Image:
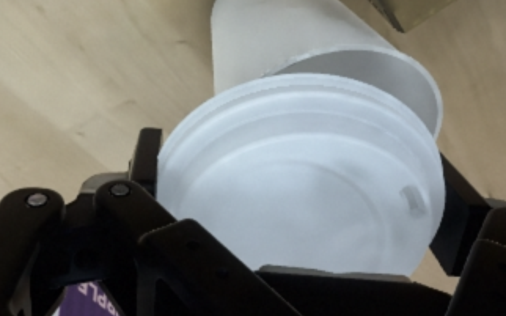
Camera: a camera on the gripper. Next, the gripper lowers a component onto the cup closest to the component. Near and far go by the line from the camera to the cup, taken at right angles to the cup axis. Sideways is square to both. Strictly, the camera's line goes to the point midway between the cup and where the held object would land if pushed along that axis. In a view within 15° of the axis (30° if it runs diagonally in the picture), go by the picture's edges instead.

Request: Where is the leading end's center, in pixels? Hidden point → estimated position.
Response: (292, 201)
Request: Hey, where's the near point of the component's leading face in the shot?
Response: (241, 83)
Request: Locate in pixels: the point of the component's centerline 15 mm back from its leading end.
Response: (300, 239)
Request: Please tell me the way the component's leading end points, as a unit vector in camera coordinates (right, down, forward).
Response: [0.05, -0.49, 0.87]
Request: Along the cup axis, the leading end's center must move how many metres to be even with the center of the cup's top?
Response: 0.0244 m
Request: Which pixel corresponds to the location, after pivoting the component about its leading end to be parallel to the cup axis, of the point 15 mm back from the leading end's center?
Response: (306, 243)
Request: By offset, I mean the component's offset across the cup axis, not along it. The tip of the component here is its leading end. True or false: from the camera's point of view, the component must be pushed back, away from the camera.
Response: True
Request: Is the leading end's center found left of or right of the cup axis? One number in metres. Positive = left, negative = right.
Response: +0.0166
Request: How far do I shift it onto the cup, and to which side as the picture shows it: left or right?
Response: 16.6 mm to the right
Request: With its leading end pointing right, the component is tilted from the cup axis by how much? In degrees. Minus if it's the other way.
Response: +4.3
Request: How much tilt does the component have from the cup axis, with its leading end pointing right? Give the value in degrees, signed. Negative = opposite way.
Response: +4.3
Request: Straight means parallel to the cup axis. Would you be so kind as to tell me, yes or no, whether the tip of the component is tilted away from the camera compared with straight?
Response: Yes
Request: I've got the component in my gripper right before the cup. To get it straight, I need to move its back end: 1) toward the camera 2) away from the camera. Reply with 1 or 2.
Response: 2
